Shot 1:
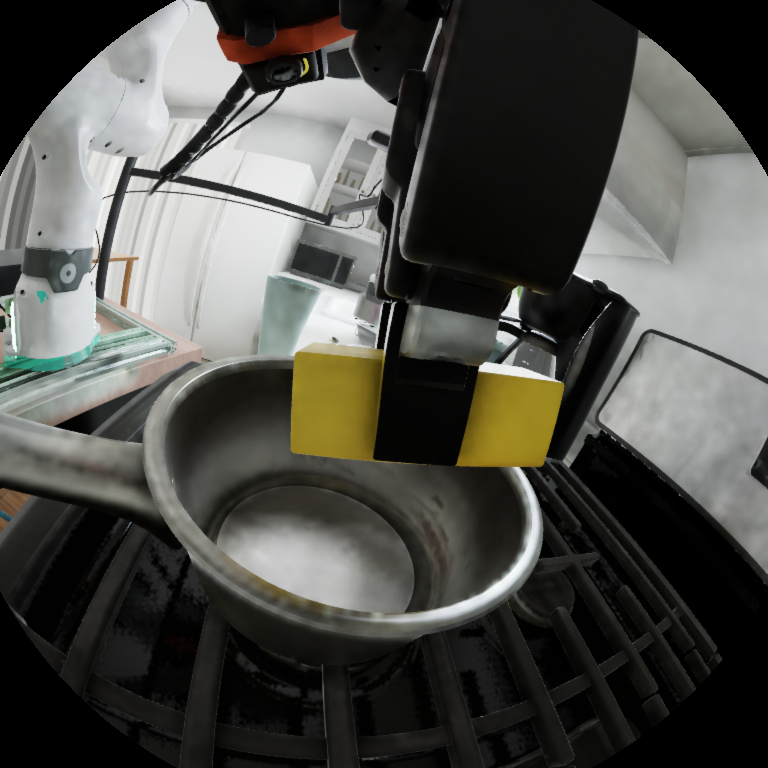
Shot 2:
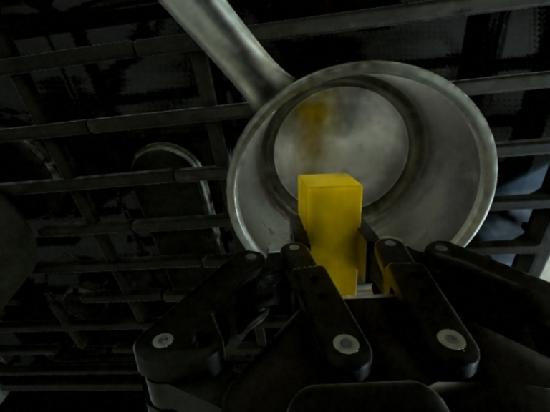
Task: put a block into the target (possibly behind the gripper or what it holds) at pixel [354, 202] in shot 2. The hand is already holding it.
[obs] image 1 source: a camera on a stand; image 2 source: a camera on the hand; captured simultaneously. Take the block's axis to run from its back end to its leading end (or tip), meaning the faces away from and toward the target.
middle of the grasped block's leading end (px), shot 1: [421, 446]
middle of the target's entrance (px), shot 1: [360, 435]
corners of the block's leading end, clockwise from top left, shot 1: [306, 420], [508, 436], [543, 467], [289, 454]
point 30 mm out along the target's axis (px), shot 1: [388, 363]
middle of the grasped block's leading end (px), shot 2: [321, 237]
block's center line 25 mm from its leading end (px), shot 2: [330, 257]
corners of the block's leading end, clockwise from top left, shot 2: [297, 174], [346, 172], [341, 292], [298, 294]
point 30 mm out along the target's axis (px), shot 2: [364, 232]
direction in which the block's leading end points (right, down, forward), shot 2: [-0.06, -0.31, 0.95]
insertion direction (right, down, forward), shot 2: [0.06, -0.52, 0.85]
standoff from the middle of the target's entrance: 13.2 mm
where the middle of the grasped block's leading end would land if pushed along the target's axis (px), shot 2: [319, 224]
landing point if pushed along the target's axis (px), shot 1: [405, 477]

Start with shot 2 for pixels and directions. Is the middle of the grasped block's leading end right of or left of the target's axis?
left

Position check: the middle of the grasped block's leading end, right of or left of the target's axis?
left

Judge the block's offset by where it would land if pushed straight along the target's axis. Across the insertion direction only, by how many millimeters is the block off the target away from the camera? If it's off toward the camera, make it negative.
+11.2 mm

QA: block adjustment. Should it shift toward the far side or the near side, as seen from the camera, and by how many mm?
Near side, 11.2 mm

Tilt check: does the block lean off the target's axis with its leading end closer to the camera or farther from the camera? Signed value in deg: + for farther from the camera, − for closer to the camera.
+11

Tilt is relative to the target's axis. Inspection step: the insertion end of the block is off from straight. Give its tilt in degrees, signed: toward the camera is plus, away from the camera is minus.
-11°

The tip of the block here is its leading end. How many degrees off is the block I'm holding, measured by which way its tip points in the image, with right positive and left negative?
-10°

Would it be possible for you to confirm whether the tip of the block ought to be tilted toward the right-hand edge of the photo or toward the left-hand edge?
It ought to be tilted toward the right-hand edge.
